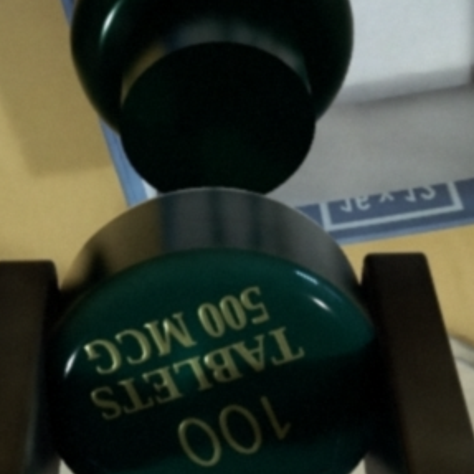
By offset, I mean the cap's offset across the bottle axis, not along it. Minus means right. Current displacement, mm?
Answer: 3 mm

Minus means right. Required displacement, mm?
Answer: -3 mm

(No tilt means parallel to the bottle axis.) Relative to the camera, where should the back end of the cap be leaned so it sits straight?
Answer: Away from the camera

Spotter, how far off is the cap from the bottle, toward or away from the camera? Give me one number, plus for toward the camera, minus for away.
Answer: -4 mm
